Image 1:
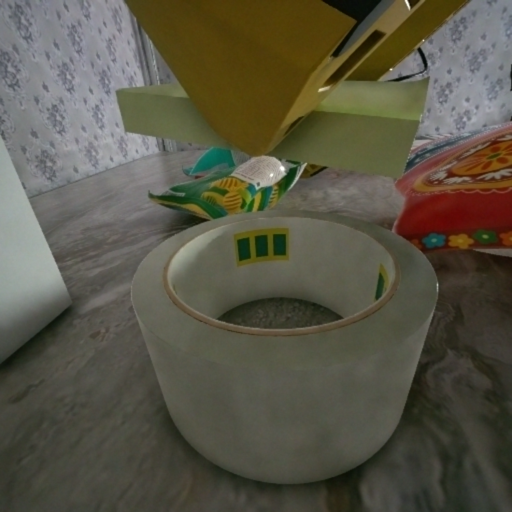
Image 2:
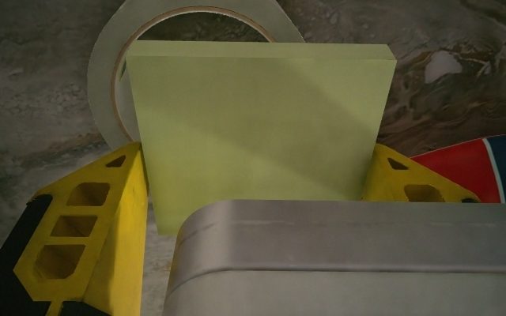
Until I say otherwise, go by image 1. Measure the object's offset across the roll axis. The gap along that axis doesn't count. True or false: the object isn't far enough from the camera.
False
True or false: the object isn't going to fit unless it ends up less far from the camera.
True
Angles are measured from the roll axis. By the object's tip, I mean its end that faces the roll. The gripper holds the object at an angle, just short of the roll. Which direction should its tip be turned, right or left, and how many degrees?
Right, 5 degrees
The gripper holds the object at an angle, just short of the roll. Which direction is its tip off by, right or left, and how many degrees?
Left, 5 degrees
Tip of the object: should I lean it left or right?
Right.
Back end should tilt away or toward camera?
away
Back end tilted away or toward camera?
toward
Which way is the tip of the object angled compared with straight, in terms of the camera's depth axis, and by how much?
Away from the camera, 8°
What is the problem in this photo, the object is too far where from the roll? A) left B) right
B
